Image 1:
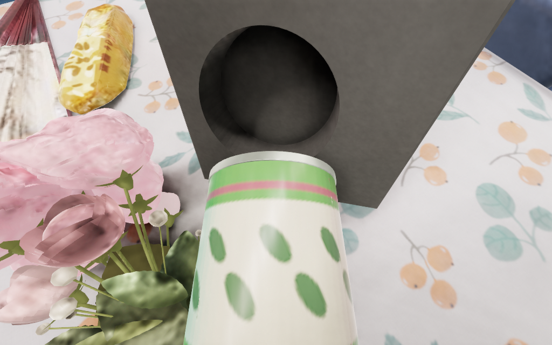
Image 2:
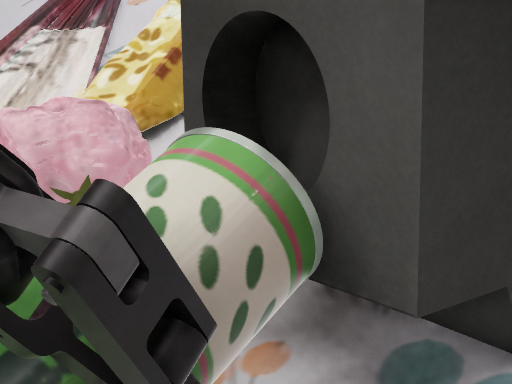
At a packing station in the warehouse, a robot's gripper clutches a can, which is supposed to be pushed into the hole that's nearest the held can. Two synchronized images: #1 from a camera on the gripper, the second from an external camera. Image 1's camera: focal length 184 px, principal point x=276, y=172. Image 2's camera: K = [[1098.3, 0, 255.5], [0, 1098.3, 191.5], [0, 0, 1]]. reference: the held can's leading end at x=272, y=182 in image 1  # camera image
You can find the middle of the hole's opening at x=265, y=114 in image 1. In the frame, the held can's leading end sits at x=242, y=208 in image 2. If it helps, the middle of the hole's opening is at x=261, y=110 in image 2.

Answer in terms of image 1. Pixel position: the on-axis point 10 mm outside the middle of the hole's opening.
x=260, y=123
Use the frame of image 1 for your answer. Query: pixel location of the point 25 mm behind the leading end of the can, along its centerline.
x=272, y=229
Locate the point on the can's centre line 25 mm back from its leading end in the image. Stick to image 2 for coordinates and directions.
x=199, y=251
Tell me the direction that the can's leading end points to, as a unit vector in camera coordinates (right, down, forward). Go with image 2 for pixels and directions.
[0.56, -0.56, 0.61]
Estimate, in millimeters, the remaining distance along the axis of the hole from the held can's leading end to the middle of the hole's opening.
16 mm
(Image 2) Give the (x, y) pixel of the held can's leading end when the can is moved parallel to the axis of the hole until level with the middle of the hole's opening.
x=276, y=200
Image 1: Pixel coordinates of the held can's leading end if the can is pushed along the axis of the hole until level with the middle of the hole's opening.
x=278, y=164
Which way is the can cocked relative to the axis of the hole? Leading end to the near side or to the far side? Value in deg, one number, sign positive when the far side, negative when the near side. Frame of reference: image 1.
-18
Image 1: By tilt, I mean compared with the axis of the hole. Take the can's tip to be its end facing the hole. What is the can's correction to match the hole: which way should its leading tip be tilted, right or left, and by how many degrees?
Right, 18 degrees
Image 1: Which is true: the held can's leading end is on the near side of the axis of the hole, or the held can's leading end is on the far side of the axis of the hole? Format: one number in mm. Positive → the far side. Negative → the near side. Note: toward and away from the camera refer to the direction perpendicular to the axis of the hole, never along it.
28
